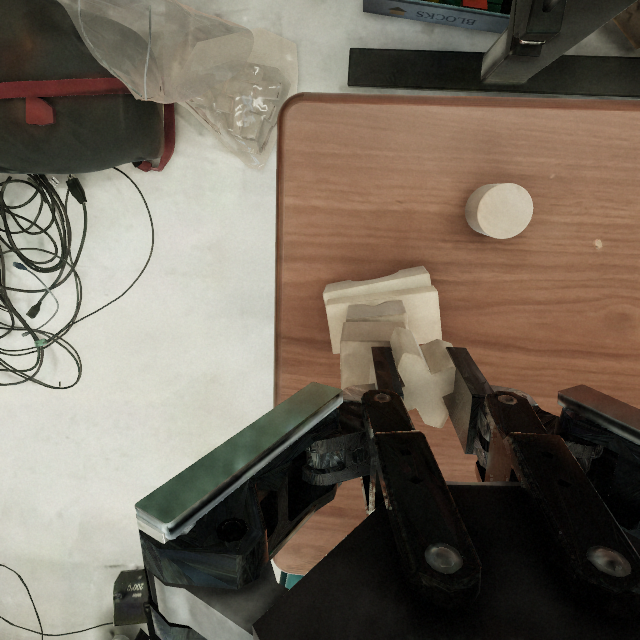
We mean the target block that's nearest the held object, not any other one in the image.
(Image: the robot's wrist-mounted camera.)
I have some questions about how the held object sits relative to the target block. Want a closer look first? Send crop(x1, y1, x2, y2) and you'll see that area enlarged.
crop(300, 230, 580, 510)
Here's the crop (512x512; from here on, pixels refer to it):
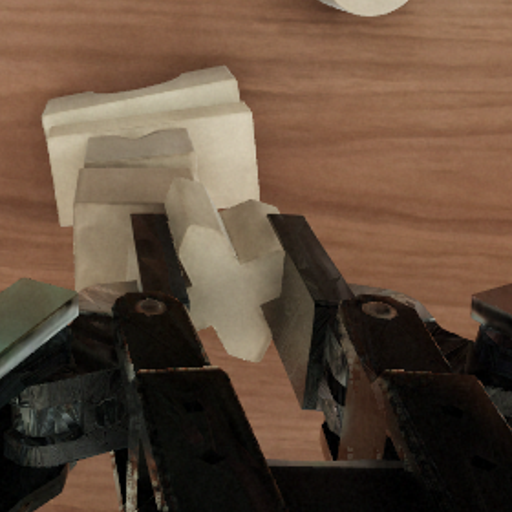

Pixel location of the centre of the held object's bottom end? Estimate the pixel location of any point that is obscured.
(206, 239)

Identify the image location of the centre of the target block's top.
(137, 262)

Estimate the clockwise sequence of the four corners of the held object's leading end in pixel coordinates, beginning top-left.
(174, 174), (279, 207), (236, 301), (136, 270)

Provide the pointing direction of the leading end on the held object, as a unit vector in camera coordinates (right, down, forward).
[0.05, -0.34, 0.94]

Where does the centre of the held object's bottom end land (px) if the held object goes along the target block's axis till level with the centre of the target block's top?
(203, 228)

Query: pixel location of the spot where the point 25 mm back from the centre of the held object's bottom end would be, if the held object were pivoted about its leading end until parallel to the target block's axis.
(219, 286)

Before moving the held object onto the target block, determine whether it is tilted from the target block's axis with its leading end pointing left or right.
Left

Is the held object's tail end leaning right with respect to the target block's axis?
Yes

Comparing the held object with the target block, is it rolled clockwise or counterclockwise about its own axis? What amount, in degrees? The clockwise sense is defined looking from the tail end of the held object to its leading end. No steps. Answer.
Clockwise, 20°

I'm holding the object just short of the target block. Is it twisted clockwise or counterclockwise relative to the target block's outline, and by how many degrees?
Clockwise, 20 degrees.

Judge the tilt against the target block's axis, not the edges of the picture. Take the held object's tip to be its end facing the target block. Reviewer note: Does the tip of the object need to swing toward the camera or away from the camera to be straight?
The tip needs to swing 5° away from the camera.

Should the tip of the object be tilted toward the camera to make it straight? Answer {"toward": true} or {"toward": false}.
{"toward": false}

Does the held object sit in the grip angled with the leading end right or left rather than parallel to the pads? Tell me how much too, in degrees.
0°

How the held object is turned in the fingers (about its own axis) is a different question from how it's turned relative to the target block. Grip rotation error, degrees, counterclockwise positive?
-18°

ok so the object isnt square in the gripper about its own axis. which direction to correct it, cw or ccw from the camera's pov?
ccw

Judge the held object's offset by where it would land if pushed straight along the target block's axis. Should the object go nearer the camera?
No

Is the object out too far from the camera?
No
